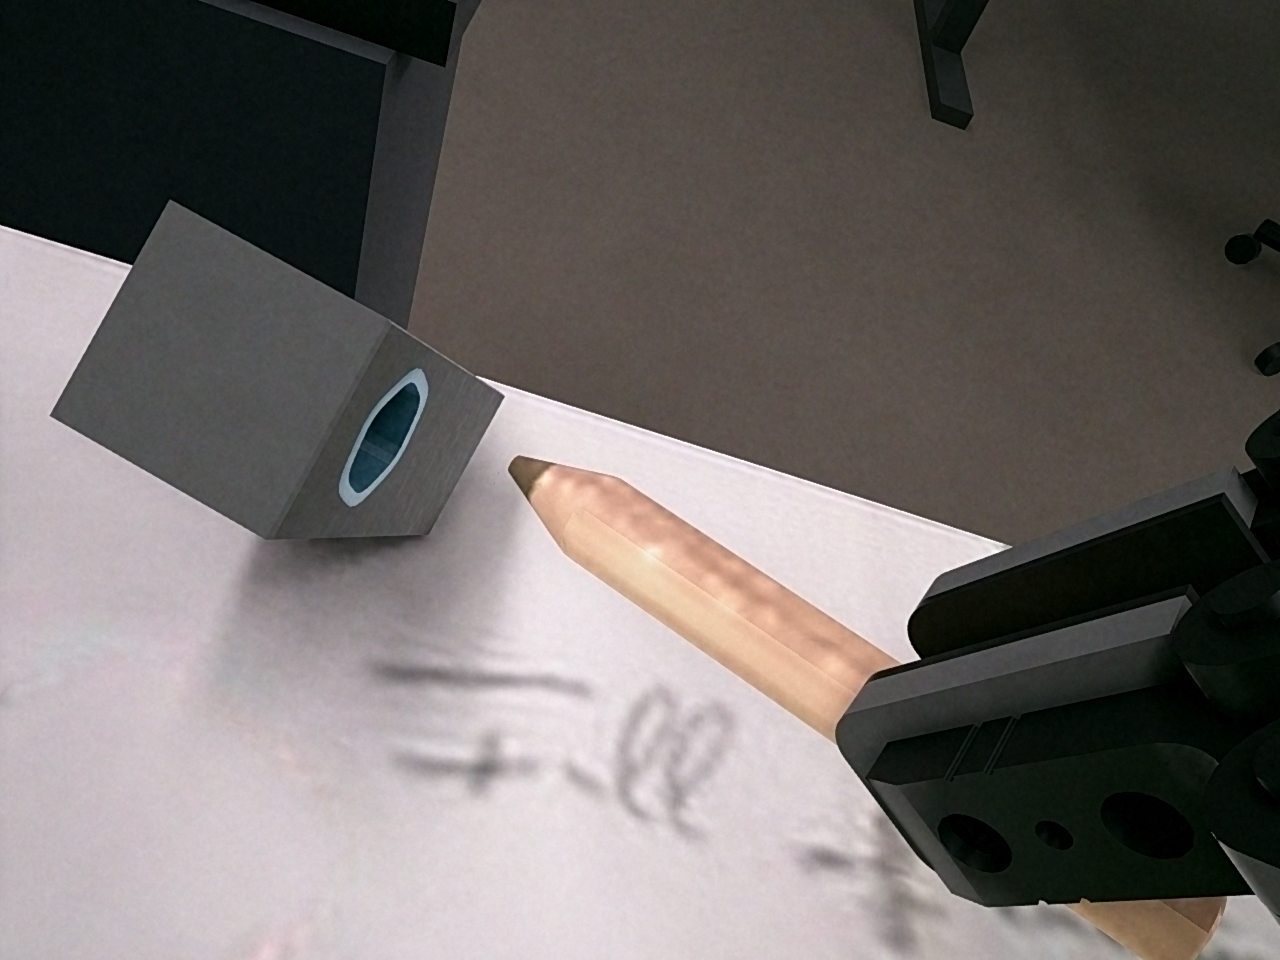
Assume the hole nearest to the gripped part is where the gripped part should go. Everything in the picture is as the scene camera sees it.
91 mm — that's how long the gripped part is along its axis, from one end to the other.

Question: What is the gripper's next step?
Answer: Swing the gripped part's rear end 5 degrees up in the image and 13 degrees away from the camera, pivoting on its leading end. Shift the gripped part 5.3 mm down in the image and 10.2 mm away from the camera. Then slide it straight in.
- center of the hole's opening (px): (385, 438)
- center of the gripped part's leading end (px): (514, 464)
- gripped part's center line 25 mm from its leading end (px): (673, 571)
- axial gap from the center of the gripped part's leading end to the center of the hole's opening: 19.4 mm
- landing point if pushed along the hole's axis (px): (384, 391)
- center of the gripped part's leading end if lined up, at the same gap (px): (506, 506)
